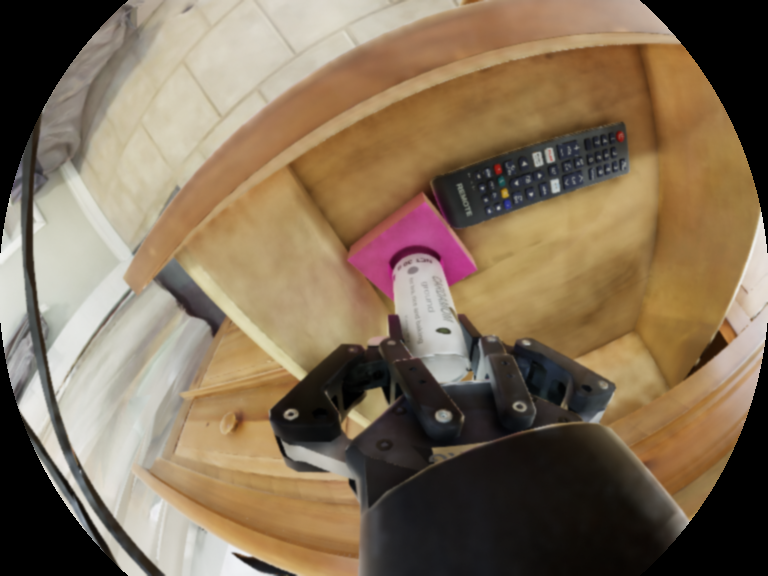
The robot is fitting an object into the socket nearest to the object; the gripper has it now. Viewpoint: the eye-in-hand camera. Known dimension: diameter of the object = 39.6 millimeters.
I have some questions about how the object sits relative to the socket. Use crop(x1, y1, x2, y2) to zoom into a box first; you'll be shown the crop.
crop(330, 180, 570, 420)
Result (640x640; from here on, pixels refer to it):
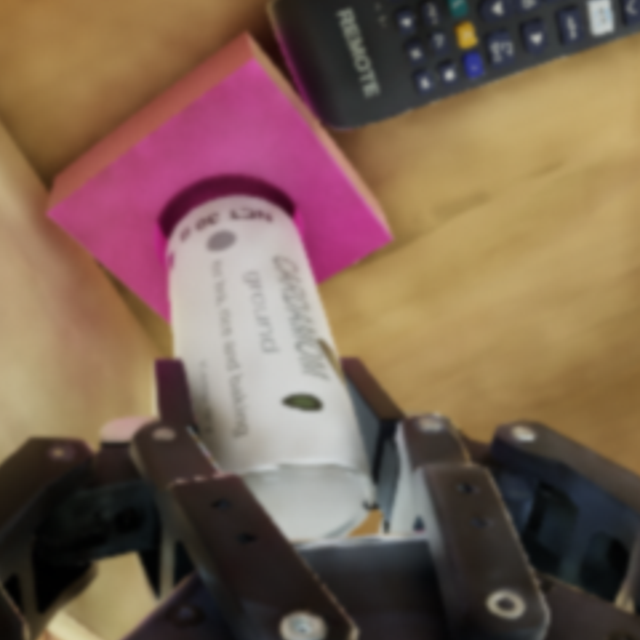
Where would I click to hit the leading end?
(233, 250)
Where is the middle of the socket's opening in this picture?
(229, 238)
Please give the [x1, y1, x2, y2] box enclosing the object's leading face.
[167, 194, 298, 299]
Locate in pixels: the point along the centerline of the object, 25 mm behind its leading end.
(244, 307)
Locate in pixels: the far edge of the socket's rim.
(235, 295)
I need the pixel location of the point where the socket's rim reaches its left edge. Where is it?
(154, 247)
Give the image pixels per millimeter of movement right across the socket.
3.4
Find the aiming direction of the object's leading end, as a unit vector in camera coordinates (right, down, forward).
[-0.03, -0.65, 0.76]
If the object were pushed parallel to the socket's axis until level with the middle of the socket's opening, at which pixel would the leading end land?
(232, 244)
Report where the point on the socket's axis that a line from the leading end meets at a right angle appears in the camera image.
(229, 244)
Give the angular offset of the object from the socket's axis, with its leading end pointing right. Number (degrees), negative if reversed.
-3
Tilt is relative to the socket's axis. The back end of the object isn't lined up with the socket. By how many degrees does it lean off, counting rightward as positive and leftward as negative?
+3°
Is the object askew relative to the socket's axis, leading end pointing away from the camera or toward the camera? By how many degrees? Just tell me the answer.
2° toward
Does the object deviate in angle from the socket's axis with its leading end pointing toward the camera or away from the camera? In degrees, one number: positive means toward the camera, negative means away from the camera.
2
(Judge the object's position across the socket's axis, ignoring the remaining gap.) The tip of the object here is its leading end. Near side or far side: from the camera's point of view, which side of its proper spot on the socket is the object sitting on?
Far side
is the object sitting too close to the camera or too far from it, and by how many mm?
too far from the camera, 2.1 mm
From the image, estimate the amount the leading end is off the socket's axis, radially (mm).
2.3
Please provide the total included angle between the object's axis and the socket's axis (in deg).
4
